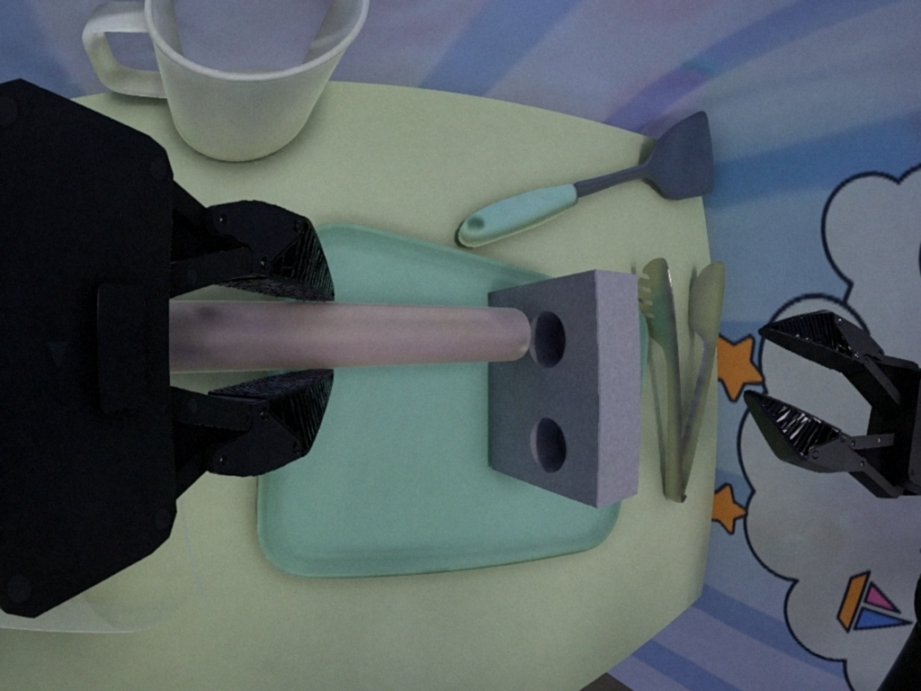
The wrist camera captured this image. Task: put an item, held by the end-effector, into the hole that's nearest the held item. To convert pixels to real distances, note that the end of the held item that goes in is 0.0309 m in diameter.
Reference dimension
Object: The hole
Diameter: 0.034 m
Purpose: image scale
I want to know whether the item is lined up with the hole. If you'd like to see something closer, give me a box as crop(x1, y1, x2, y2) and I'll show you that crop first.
crop(280, 160, 620, 500)
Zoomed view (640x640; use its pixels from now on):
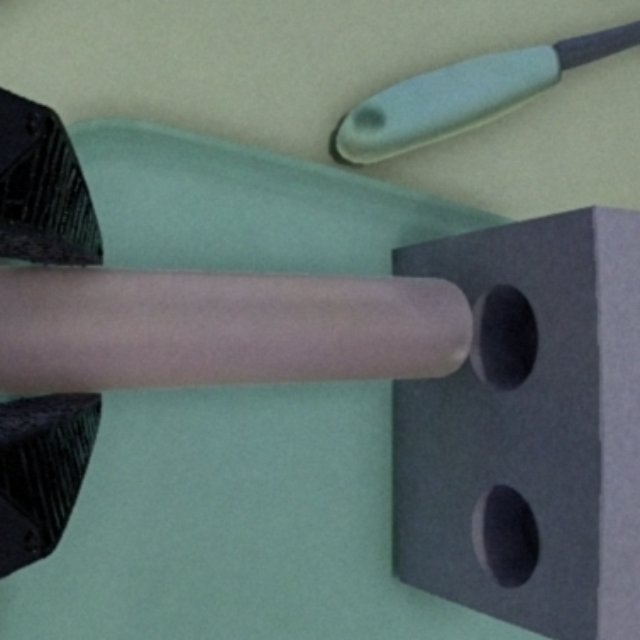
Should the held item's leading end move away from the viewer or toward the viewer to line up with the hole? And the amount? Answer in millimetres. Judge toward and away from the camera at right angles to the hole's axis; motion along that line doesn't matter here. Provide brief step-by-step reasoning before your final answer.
Leading end at (443, 328), hole at (500, 338)
Gap along the axis ≈ 13.7 mm
Pushed straight in, it lands at (478, 327)
Its miss has a component of 22.1 px away from the viewer
Scale that way ≈ 2.01 px/mm
Offset = 22.1 / 2.01 = 11.0 mm
So: 11.0 mm toward
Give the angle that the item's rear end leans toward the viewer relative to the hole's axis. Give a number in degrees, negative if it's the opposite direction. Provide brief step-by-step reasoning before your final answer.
If it were straight, the item would be seen about 54° from end-on
It's seen about 50° from end-on
Its rear end leans 54 - 50 = 4° toward the viewer, so its leading end points away from the viewer
So: 4
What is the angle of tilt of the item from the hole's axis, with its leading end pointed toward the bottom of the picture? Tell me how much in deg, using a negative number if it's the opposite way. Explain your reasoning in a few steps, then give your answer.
Leading end at (443, 328)
50 mm back along its center line: (302, 328)
If it were straight, that would be at (296, 329)
The difference has a component of 1.3 px toward the top of the picture
At about 3.63 px/mm, that's 1.3 / 3.63 = 0.4 mm
Its rear end leans asin(0.4 / 50) = 0° that way
So: 0
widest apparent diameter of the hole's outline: 108 px
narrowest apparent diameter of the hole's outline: 71 px
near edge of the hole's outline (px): (538, 337)
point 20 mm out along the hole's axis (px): (448, 339)
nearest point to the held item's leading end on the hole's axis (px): (465, 338)
